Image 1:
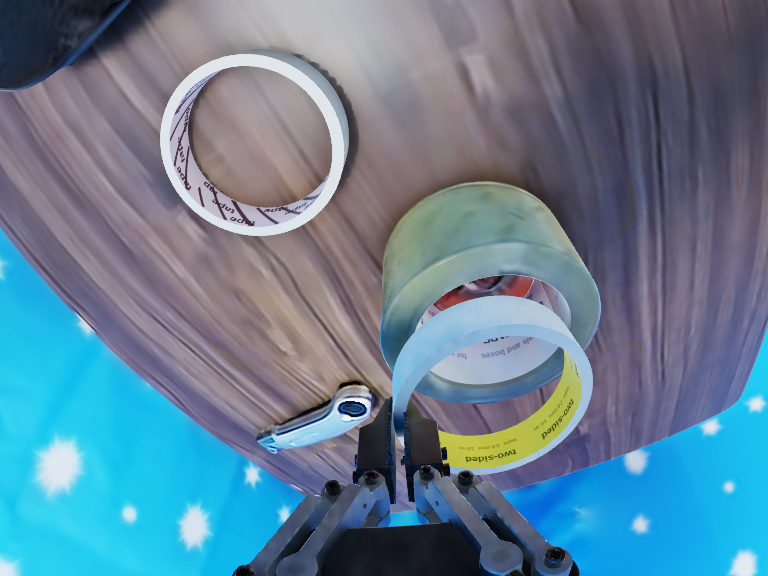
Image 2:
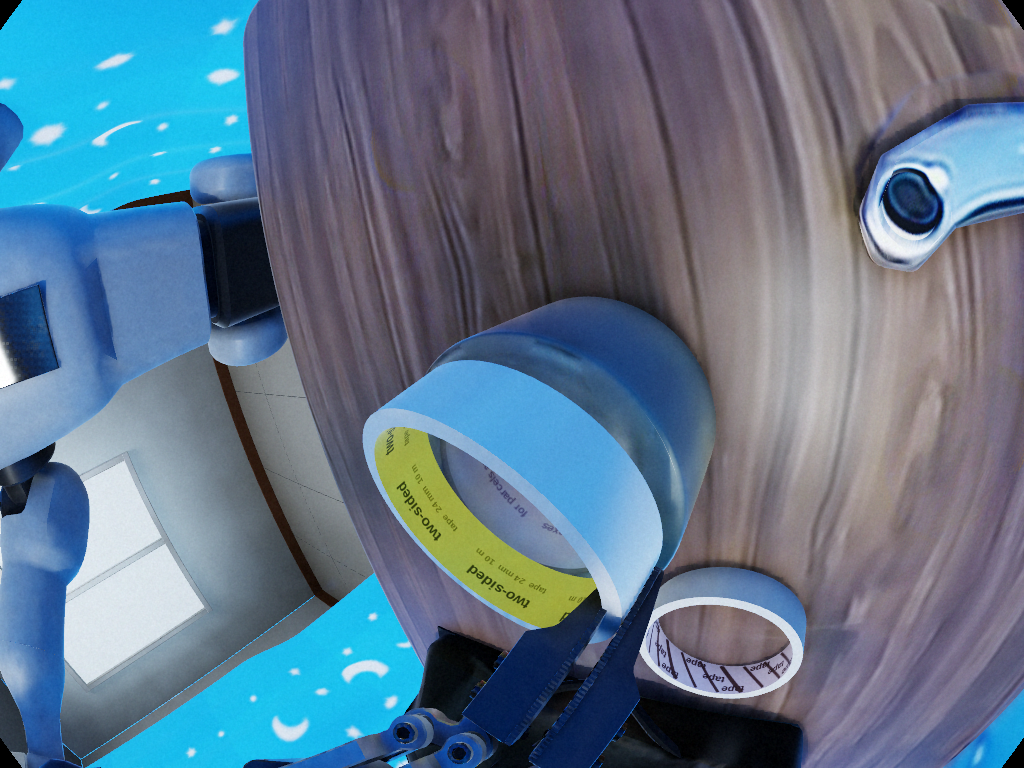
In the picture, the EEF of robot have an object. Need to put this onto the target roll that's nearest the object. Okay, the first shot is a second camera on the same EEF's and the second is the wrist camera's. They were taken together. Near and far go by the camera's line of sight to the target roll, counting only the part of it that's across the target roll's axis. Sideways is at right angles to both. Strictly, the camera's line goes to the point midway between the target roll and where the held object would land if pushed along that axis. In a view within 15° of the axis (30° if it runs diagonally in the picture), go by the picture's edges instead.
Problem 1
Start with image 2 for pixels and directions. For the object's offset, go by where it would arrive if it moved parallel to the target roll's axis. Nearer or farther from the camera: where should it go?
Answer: farther
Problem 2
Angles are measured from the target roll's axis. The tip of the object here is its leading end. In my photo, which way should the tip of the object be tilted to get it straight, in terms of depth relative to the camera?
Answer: Away from the camera
